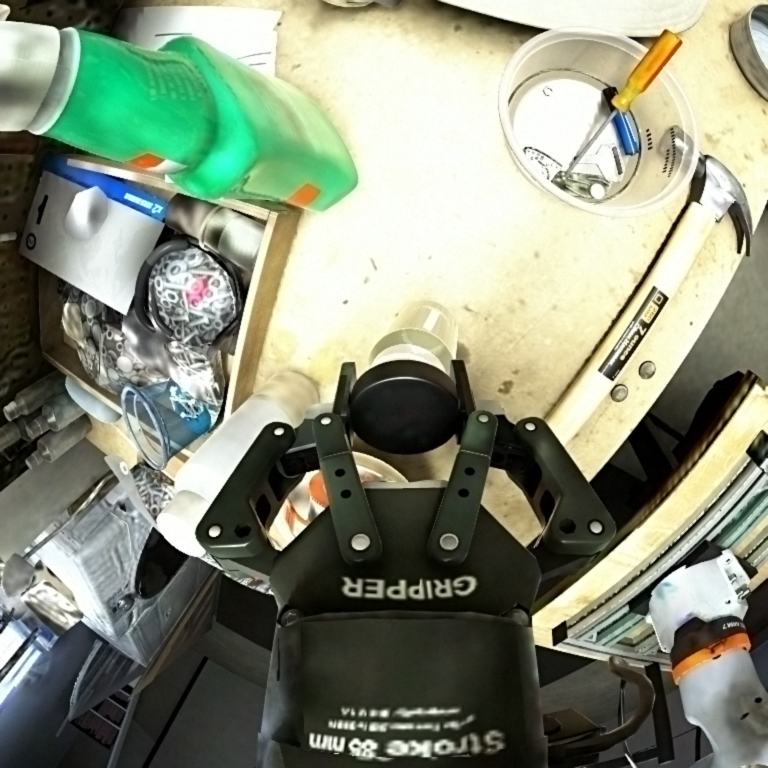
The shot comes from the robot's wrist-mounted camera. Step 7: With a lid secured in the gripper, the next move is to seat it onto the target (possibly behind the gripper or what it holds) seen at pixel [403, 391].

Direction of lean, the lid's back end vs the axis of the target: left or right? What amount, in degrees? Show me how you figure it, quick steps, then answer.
Leading end at [405, 402]
10 mm back along its center line: [404, 418]
If it were straight, that would be at [401, 413]
The difference has a component of 4.7 px right
At about 2.28 px/mm, that's 4.7 / 2.28 = 2.1 mm
Its back end leans asin(2.1 / 10) = 12° that way, so its leading end points left
Answer: 12 degrees right

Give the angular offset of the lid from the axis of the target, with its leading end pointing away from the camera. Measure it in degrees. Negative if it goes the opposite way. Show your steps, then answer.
Leading end at [405, 402]
10 mm back along its center line: [404, 418]
If it were straight, that would be at [401, 413]
The difference has a component of 4.4 px farther from the camera
At about 1.96 px/mm, that's 4.4 / 1.96 = 2.2 mm
Its back end leans asin(2.2 / 10) = 13° that way, so its leading end points closer to the camera
Answer: -13
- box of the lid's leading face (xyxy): [351, 359, 459, 438]
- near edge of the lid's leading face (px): [422, 361]
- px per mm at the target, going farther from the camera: 1.8
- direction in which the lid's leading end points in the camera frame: [0.06, -0.66, 0.75]
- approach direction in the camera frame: [0.20, -0.42, 0.88]
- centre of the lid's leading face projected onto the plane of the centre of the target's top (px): [408, 393]
